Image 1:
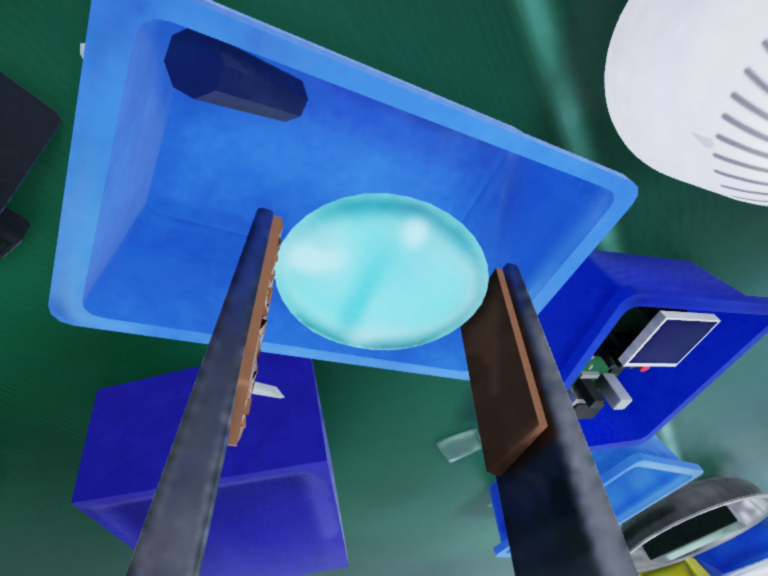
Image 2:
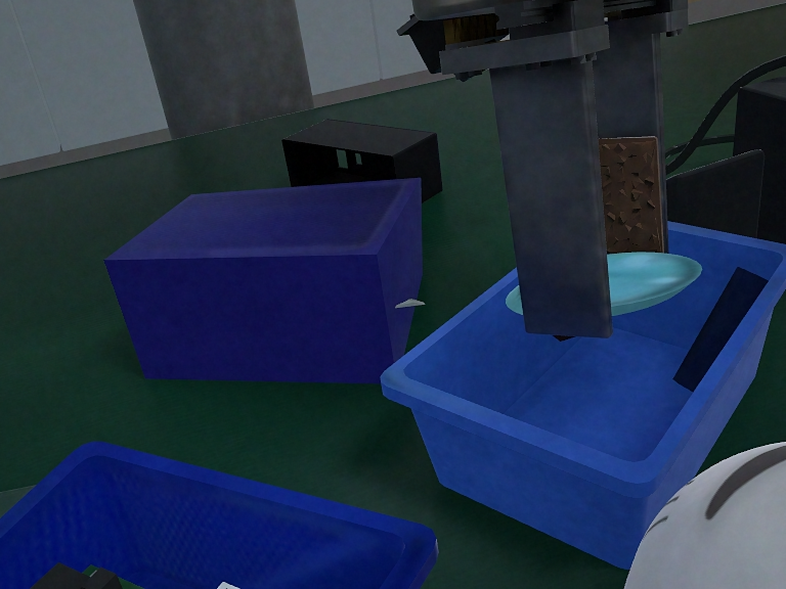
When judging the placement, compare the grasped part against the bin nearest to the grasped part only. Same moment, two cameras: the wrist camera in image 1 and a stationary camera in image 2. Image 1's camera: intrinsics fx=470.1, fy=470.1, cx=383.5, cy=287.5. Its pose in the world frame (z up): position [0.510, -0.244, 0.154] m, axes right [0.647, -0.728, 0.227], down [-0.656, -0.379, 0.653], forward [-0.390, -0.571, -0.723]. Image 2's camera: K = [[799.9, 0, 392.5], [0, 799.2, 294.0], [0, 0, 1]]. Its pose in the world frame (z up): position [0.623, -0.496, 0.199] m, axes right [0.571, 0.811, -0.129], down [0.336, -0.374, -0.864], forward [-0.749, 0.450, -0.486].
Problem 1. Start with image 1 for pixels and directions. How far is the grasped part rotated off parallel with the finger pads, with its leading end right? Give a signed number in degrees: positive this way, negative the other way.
-1
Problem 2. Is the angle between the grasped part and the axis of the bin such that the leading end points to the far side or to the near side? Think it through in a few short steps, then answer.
If it were straight, the grasped part would be seen about 43° from end-on
It's seen about 47° from end-on
Its back end leans 47 - 43 = 4° to the far side, so its leading end points to the near side
Final answer: Near side
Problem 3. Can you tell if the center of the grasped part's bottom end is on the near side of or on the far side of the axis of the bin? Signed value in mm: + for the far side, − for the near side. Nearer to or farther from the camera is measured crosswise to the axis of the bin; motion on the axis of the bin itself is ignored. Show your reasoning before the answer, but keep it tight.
Image 1: leading end at (380, 285), bin at (368, 250)
Image 2: leading end at (596, 289), bin at (611, 312)
Let g be the gap along the axis, d the offset away from image 1's camera, and s the offset to the right in image 1
s ≈ 0.0 mm
In image 1 it looks 10.1 mm out along the axis: 0.63 g + 0.78 d = 10.1
In image 2 it looks 7.6 mm out along the axis: 0.85 g - 0.12 d - 0.51 s = 7.6
Solving: g = 9.7 mm, d = 5.1 mm
Final answer: 5.1
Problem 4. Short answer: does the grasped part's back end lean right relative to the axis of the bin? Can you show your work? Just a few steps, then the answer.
Leading end at (380, 285)
10 mm back along its center line: (381, 313)
If it were straight, that would be at (388, 310)
The difference has a component of 7.8 px left
At about 3.83 px/mm, that's 7.8 / 3.83 = 2.0 mm
Its back end leans asin(2.0 / 10) = 12° that way, so its leading end points right
Final answer: No
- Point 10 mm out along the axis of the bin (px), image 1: (376, 272)
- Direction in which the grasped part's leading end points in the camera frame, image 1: [-0.04, -0.74, 0.67]
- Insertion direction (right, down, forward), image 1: [-0.23, -0.65, 0.72]
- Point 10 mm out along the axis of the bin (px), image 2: (611, 286)
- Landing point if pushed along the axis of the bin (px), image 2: (596, 313)
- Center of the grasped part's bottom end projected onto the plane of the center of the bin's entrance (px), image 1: (373, 263)
